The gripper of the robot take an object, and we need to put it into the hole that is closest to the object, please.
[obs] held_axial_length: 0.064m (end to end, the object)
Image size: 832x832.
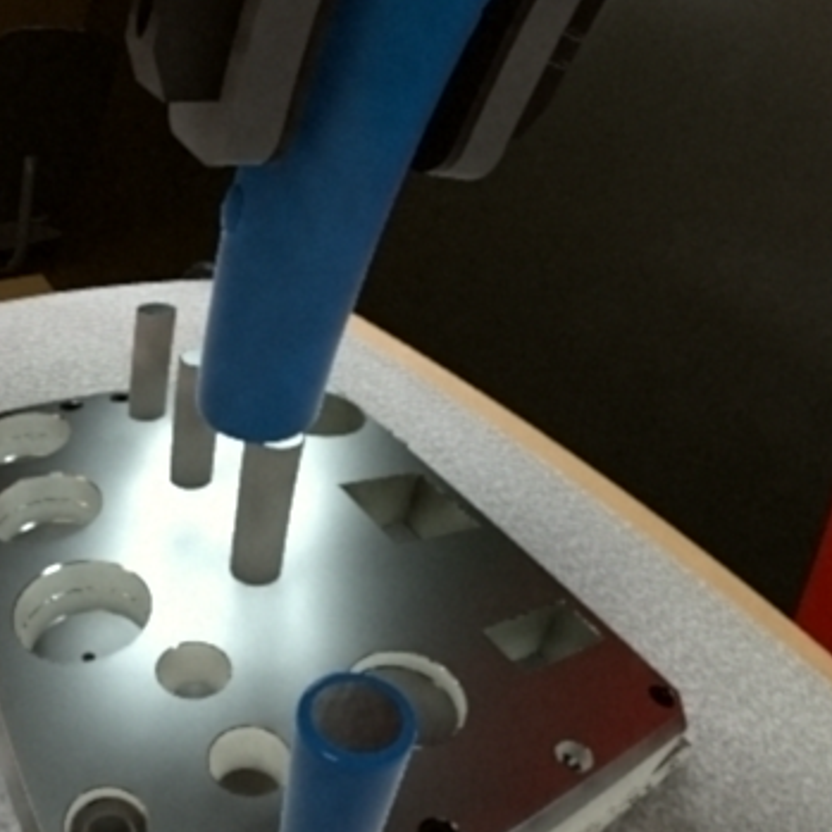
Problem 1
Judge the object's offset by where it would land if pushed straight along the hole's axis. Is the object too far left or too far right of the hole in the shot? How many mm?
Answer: Left, 5.1 mm
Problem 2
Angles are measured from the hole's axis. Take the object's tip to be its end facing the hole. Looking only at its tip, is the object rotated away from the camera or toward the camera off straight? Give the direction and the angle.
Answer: Away from the camera, 15°
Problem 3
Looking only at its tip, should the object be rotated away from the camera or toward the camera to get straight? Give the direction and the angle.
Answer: Toward the camera, 15°
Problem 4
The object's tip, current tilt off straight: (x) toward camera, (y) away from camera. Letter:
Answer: y
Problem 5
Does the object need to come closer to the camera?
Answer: Yes.
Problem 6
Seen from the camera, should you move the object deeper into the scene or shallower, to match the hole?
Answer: Shallower
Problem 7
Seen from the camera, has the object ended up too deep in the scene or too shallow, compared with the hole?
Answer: Too deep
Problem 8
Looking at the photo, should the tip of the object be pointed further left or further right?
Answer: It should be pointed further right.
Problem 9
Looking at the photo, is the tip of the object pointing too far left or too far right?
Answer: It's pointing too far left.
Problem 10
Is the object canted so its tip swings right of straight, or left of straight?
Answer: Left
